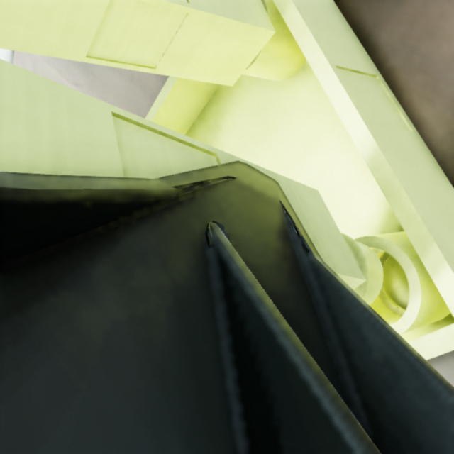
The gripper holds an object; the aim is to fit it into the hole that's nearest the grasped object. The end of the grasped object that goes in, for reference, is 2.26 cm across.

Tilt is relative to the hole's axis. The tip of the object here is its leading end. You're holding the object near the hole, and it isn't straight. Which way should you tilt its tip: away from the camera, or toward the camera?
toward
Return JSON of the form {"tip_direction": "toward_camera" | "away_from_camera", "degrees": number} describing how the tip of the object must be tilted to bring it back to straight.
{"tip_direction": "toward_camera", "degrees": 6}
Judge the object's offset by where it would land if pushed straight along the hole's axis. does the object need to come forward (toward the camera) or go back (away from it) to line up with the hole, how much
forward, 1.3 mm
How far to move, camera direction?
1.3 mm toward the camera.
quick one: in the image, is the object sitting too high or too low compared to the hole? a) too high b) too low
a
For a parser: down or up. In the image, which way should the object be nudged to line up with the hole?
down
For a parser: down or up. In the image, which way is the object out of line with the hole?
up
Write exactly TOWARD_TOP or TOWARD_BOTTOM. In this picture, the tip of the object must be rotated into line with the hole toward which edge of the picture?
TOWARD_TOP
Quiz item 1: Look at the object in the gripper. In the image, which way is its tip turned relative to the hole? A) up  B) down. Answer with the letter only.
B
